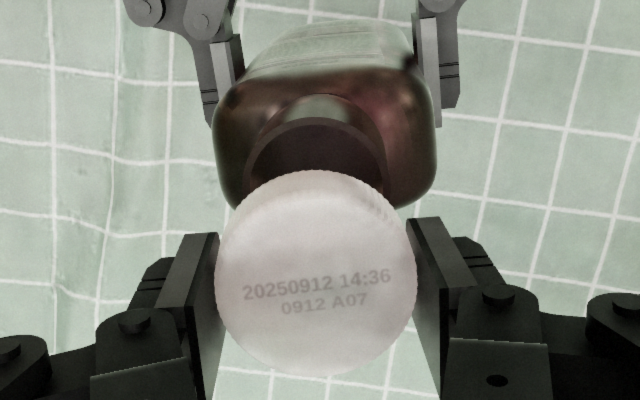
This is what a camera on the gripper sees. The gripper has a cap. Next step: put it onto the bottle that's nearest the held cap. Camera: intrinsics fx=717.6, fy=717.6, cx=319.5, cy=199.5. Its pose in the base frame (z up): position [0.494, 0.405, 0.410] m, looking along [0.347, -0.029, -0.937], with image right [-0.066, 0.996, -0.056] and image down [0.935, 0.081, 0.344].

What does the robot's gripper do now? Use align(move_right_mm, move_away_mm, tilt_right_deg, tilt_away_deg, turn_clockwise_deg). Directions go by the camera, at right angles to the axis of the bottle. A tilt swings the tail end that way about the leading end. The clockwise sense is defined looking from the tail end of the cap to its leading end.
align(-2.3, -11.1, -5, 2, 0)
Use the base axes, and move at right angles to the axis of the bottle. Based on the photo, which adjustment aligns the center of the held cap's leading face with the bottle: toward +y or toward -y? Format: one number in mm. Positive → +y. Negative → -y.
-1.3
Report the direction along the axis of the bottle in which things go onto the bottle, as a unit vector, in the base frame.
[0.00, 0.00, -1.00]
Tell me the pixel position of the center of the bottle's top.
(315, 189)
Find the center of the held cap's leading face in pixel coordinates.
(314, 260)
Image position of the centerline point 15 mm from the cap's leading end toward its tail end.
(316, 290)
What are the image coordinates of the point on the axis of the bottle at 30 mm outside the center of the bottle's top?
(306, 241)
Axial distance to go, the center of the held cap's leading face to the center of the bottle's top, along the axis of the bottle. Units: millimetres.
14.3 mm
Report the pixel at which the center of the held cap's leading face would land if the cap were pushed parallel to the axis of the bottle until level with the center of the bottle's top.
(318, 234)
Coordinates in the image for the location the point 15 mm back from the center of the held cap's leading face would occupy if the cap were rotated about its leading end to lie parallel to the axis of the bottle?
(309, 292)
